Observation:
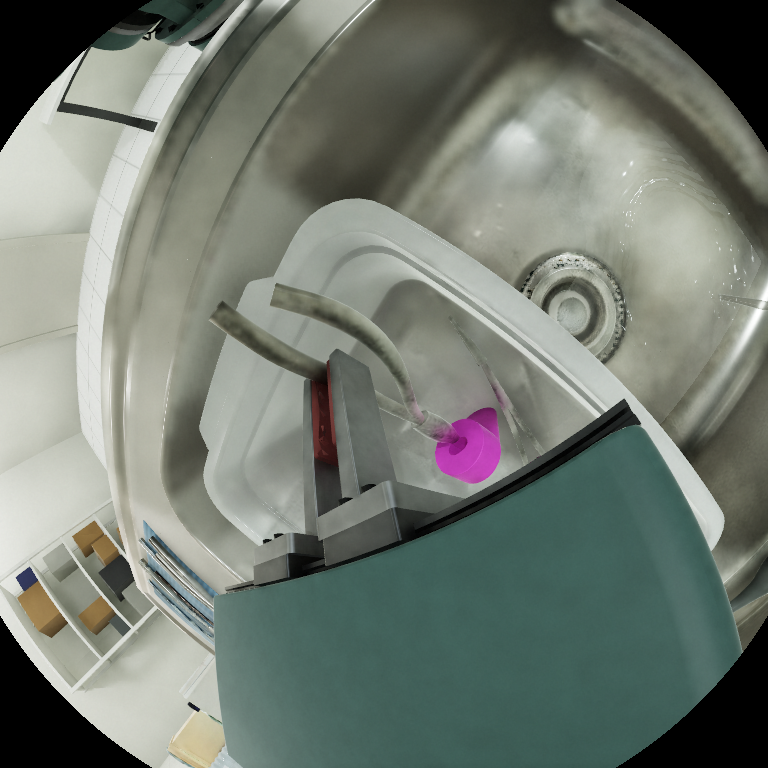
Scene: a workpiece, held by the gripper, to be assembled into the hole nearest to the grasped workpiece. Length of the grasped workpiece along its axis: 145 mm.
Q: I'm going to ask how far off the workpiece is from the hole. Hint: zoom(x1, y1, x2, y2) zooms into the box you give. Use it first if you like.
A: zoom(380, 370, 480, 470)
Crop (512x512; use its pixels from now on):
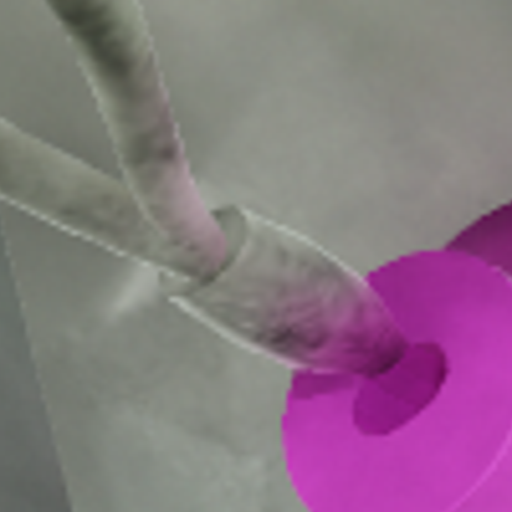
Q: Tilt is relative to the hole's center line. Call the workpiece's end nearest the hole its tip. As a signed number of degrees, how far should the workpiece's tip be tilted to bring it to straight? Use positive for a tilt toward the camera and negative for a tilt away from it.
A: +6°
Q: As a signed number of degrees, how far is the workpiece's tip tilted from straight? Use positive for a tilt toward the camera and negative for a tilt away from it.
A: -6°
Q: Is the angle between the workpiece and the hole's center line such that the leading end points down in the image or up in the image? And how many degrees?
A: Up, 1°
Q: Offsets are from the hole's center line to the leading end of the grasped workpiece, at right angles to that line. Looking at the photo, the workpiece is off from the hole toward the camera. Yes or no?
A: No
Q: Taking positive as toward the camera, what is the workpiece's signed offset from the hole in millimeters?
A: -4.1 mm
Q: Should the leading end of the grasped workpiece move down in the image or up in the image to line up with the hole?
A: Down
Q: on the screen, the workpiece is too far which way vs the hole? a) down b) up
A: b
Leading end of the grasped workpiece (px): (383, 354)
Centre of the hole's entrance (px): (399, 389)
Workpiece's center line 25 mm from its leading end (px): (257, 283)
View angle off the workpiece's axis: 38°
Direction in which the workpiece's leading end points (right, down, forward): [0.69, 0.42, 0.58]
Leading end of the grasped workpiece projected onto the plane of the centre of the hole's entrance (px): (389, 357)
